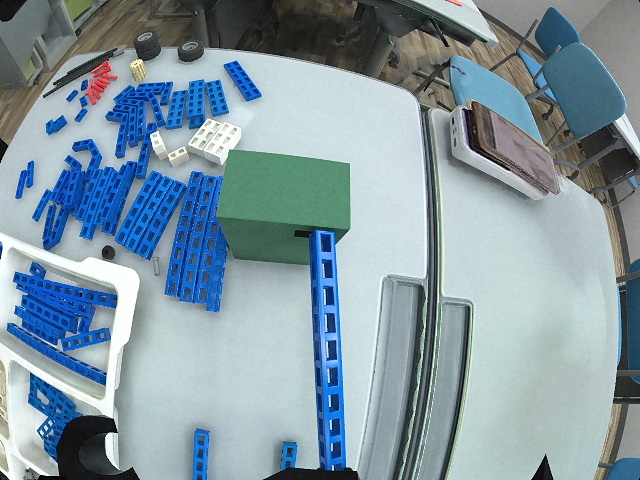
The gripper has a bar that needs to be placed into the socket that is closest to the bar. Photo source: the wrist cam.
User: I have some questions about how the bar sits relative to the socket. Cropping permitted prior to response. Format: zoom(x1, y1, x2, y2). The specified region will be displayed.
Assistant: zoom(270, 220, 390, 340)
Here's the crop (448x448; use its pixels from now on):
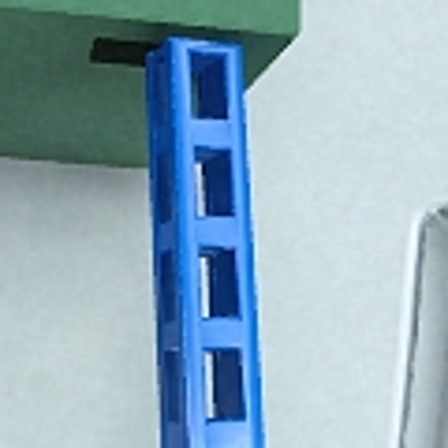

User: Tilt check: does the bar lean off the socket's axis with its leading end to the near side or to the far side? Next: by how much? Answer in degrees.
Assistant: 0°

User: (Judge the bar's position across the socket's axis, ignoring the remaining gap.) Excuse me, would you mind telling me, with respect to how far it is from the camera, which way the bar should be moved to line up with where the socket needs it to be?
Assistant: Farther from the camera

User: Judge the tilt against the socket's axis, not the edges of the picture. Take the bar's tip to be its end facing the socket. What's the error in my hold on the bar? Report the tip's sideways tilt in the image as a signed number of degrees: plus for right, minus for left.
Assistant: -5°

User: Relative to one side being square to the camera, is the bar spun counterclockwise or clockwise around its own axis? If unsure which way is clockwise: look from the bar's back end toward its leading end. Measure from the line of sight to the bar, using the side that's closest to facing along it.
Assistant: clockwise

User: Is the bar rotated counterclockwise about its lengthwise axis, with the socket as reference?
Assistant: no

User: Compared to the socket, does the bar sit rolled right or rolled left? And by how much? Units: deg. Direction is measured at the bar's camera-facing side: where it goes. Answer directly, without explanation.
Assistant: 14° right

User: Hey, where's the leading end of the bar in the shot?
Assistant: (192,49)

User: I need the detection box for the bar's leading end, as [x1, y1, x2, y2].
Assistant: [143, 35, 242, 62]

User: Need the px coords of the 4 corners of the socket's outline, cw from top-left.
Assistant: (94,37), (191,46), (175,69), (86,61)

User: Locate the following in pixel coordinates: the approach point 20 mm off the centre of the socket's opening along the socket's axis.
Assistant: (129,208)

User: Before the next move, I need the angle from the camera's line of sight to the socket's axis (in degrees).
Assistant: 72

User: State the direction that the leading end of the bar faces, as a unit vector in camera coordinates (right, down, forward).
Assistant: [-0.05, -0.95, 0.30]

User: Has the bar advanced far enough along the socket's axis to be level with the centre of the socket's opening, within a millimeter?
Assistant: yes

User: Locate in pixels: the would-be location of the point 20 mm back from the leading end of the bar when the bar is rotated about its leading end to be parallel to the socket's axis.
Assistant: (187,210)

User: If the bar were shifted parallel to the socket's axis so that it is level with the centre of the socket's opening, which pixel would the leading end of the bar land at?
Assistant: (192,42)
